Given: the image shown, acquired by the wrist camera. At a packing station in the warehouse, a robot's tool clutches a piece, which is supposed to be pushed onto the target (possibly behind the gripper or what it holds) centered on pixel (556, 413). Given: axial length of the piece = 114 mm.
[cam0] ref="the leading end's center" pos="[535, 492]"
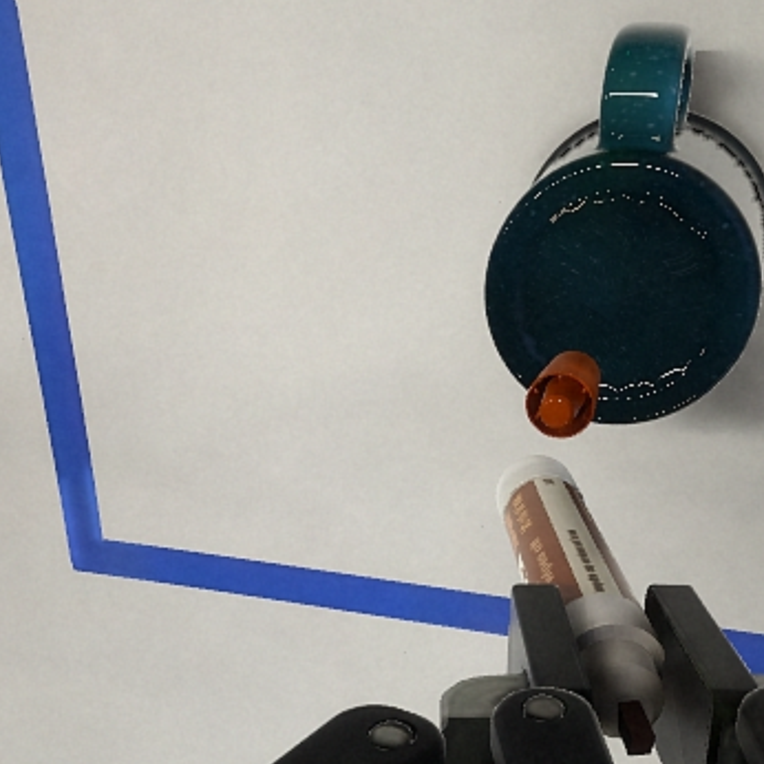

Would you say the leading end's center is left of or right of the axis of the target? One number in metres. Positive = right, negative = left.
+0.0032

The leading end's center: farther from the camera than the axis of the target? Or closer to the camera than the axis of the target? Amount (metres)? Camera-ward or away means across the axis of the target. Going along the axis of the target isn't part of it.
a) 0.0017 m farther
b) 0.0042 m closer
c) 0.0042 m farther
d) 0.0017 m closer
c

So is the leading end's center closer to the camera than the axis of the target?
no

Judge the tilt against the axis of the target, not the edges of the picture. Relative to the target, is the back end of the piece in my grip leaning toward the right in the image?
Yes

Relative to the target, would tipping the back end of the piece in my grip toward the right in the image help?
No

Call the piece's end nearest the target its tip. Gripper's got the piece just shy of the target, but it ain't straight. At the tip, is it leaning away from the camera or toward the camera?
Away

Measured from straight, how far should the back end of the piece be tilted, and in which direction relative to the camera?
14°, away from the camera
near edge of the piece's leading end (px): [549, 456]
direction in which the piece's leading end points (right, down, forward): [-0.02, -0.39, 0.92]
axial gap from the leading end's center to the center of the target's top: 0.0373 m
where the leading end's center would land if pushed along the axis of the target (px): [561, 432]
